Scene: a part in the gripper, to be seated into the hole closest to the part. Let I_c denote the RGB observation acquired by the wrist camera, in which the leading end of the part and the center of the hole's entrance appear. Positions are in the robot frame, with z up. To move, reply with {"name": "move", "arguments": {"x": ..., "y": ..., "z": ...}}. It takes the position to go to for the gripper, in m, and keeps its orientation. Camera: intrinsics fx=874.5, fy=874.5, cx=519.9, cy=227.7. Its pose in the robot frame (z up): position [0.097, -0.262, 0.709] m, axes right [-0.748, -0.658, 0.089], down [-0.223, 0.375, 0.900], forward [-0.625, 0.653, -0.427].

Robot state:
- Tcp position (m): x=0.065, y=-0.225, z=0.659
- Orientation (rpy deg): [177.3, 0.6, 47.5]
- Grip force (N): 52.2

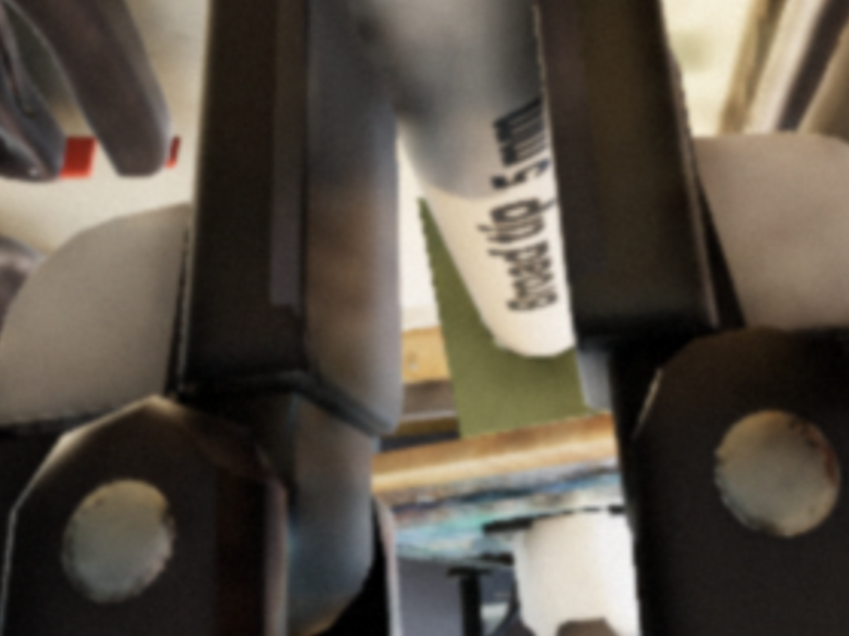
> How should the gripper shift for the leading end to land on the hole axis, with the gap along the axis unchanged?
{"name": "move", "arguments": {"x": 0.065, "y": -0.225, "z": 0.660}}
